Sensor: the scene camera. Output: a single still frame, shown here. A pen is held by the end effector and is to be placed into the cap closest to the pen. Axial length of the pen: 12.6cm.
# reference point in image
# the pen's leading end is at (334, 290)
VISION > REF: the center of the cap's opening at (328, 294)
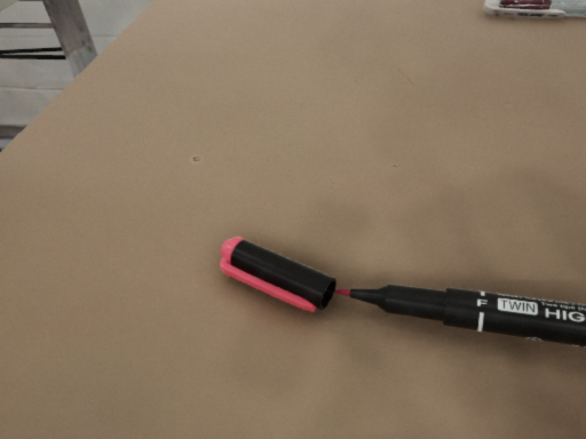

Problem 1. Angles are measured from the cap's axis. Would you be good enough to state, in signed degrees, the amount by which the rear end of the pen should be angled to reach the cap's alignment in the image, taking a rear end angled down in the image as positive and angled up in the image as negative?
+16°

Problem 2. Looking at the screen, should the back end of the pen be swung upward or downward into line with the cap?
downward

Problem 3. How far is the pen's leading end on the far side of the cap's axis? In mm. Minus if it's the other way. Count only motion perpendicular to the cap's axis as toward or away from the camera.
-1
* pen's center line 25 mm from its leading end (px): (421, 303)
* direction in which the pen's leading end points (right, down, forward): [-0.93, -0.08, 0.36]
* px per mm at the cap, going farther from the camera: 0.9
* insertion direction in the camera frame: [-0.85, -0.33, 0.41]
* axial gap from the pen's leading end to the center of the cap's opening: 2 mm
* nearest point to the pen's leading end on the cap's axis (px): (333, 296)
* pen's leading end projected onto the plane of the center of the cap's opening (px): (329, 288)
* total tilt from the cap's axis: 16°
